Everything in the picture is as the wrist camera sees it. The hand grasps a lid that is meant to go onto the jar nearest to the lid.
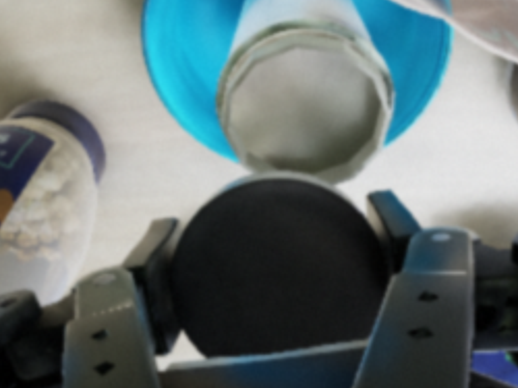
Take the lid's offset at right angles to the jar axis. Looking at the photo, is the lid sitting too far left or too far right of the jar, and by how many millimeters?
Too far left, 7.7 mm

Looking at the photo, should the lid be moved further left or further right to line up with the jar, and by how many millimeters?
Further right, 7.7 mm

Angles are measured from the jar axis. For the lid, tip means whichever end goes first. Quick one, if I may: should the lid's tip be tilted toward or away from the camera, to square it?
Toward

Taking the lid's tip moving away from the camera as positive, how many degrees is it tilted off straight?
26°

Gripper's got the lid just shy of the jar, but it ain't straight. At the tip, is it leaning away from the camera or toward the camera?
Away

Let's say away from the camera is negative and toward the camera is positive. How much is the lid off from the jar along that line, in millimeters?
-25.7 mm

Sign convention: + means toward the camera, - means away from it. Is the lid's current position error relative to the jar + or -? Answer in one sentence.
The error is -.

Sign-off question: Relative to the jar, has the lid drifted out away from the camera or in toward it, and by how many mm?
Out away from the camera, 25.7 mm
